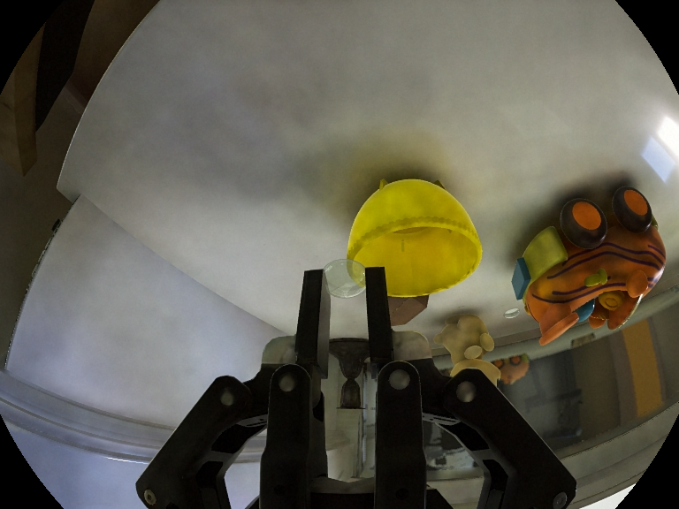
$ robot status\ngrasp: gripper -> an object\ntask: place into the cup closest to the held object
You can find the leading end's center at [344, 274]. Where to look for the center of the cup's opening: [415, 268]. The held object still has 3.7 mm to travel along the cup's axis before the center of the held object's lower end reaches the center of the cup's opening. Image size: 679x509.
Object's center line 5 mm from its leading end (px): [344, 283]
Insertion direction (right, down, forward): [0.05, -0.83, 0.56]
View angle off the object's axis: 44.3°
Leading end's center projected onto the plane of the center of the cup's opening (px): [345, 267]
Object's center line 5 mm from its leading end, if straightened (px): [344, 285]

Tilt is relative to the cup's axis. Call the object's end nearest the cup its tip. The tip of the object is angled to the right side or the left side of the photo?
It is angled to the left side.

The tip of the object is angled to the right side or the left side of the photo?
It is angled to the left side.

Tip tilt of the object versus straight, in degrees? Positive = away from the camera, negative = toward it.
+15.7°

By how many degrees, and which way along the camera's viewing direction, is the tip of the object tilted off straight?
15.7° away from the camera
